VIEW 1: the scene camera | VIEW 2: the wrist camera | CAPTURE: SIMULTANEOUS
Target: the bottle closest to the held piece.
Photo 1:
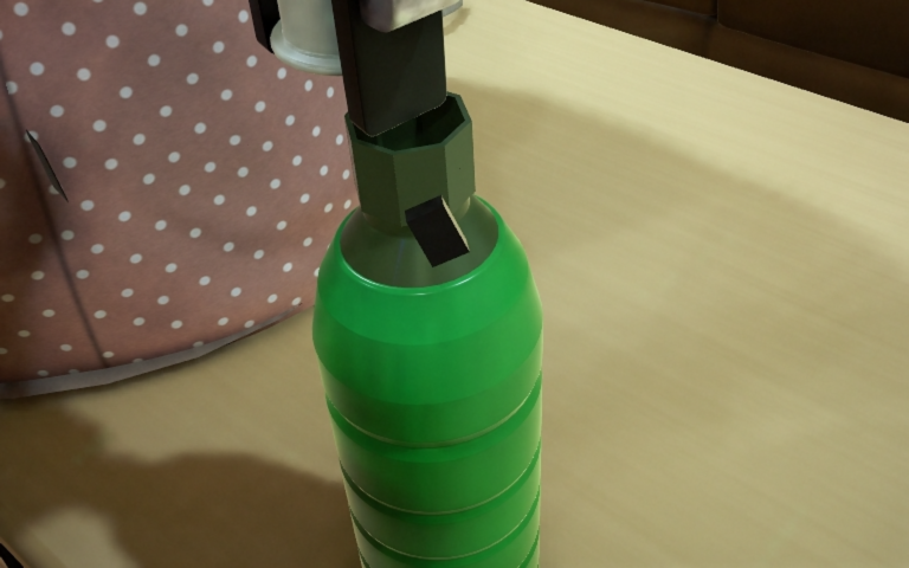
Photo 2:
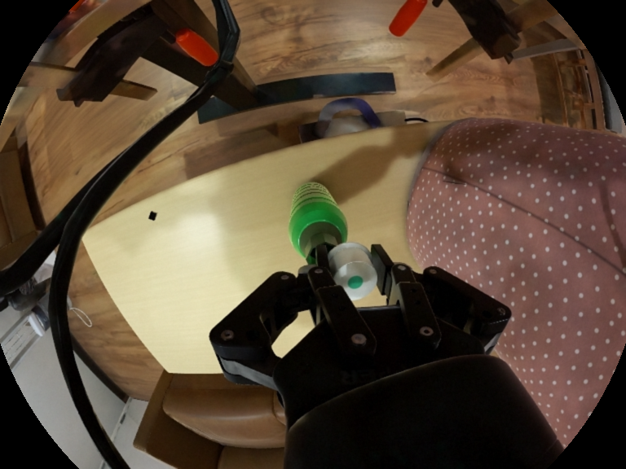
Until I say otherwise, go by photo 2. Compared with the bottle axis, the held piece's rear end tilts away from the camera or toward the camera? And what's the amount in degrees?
away, 1°
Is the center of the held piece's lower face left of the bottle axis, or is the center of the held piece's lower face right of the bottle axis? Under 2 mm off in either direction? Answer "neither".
right
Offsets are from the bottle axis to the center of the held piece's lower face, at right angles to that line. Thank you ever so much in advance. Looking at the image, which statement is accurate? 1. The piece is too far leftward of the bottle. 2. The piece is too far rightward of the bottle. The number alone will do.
2
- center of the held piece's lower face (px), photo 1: (352, 37)
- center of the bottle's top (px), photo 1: (408, 117)
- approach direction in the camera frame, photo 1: [0.05, 0.74, 0.67]
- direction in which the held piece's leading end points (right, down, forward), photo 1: [0.04, 0.75, 0.66]
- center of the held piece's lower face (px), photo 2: (348, 264)
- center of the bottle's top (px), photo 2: (324, 259)
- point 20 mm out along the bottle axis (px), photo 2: (327, 272)
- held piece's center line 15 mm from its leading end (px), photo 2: (352, 275)
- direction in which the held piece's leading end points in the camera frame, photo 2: [-0.06, -0.38, 0.92]
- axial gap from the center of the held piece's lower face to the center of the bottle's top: 15 mm
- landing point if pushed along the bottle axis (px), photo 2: (344, 255)
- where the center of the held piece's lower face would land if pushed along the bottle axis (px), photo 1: (360, 94)
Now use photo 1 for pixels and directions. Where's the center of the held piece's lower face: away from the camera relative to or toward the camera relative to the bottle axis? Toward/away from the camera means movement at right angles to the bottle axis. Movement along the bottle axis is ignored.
away
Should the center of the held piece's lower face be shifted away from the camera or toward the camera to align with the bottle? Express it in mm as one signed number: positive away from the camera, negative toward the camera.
-12
